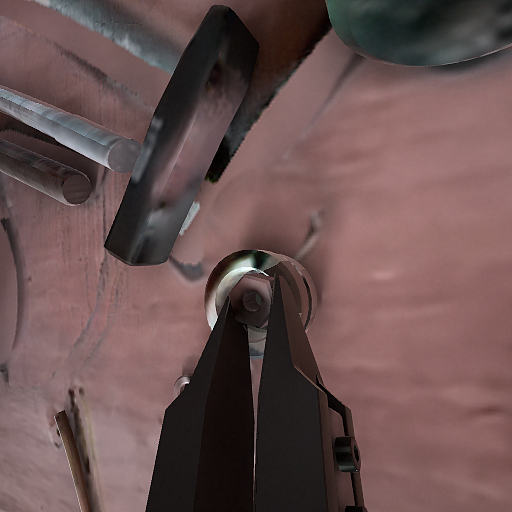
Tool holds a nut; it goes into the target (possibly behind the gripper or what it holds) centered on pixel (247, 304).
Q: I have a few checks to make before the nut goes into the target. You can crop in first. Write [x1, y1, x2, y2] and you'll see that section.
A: [140, 200, 390, 450]
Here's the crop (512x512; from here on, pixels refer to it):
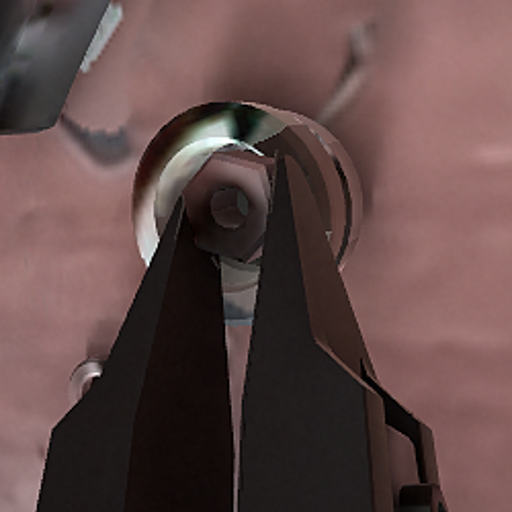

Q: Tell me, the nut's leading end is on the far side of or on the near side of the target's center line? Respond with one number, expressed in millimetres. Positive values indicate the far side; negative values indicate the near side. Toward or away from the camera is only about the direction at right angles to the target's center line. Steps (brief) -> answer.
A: Leading end at (256, 199), target at (219, 214)
Gap along the axis ≈ 5.4 mm
Pushed straight in, it lands at (270, 195)
Its miss has a component of 54.1 px to the near side
Scale that way ≈ 5.44 px/mm
Offset = 54.1 / 5.44 = 9.9 mm
Final answer: -9.9

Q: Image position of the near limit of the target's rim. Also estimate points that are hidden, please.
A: (286, 194)

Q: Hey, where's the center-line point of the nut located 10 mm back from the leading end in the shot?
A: (226, 207)

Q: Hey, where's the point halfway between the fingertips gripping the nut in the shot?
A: (236, 166)

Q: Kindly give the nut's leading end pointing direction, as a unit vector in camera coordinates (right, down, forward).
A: [0.44, 0.02, 0.90]

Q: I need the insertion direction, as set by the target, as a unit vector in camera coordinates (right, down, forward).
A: [0.44, 0.00, 0.90]
